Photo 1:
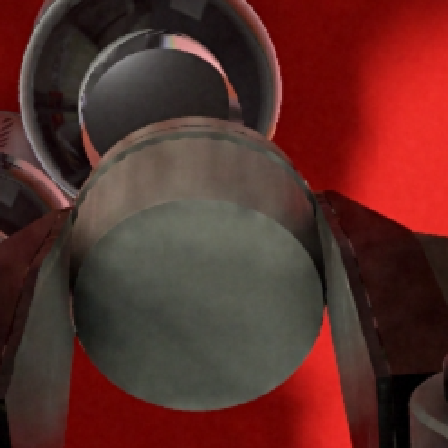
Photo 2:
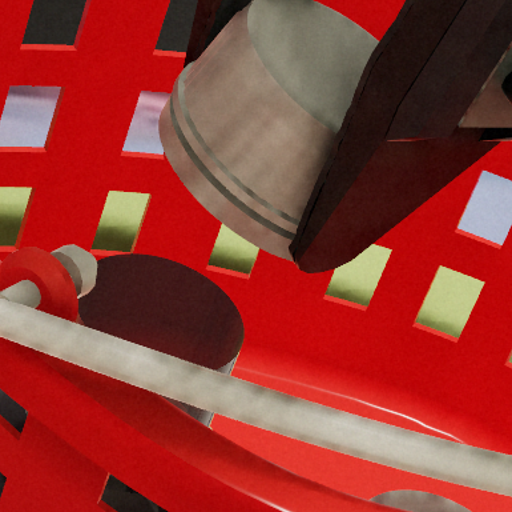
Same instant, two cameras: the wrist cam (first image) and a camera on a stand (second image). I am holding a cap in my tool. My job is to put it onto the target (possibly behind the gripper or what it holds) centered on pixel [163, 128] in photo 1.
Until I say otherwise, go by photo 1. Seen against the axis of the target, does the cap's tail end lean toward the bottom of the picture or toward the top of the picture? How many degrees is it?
down, 17 deg
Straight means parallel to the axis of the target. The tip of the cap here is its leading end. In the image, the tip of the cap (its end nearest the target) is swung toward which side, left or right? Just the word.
right
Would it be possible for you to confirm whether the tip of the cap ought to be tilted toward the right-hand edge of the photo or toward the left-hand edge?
It ought to be tilted toward the left-hand edge.
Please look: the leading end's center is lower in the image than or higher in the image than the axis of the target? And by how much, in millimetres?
lower, 8.2 mm
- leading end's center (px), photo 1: (194, 220)
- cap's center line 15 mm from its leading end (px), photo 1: (197, 289)
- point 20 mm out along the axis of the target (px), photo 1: (173, 156)
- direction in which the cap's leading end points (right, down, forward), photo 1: [0.01, -0.40, 0.92]
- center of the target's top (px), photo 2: (159, 312)
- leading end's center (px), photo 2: (254, 181)
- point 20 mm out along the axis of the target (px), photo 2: (206, 190)
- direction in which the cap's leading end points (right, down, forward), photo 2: [-0.58, 0.69, 0.43]
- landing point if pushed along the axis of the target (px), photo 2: (209, 294)
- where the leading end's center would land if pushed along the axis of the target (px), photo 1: (183, 187)
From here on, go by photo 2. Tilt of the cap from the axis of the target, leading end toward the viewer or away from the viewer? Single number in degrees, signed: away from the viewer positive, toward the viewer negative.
-7
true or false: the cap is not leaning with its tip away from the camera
true
